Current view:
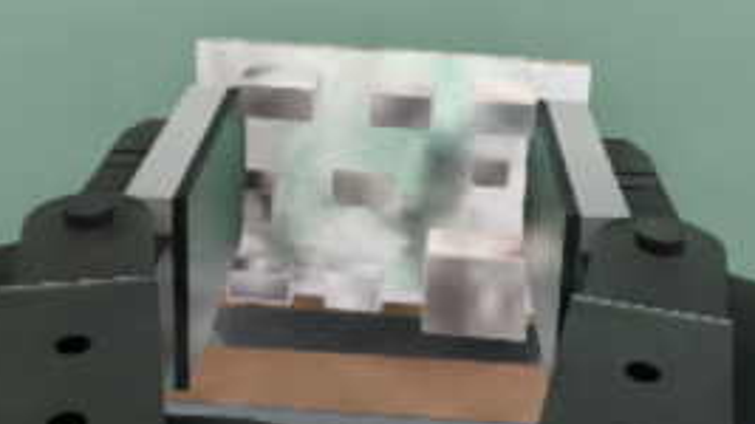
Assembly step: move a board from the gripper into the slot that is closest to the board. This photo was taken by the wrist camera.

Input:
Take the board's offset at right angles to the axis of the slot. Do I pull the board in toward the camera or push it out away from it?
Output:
Push it out away from the camera, 2.4 mm.
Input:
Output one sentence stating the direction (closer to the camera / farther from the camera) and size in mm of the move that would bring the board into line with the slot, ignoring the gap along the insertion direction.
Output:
Move it 2.4 mm farther from the camera.
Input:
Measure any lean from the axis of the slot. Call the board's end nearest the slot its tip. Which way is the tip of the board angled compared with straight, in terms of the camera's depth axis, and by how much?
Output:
Away from the camera, 10°
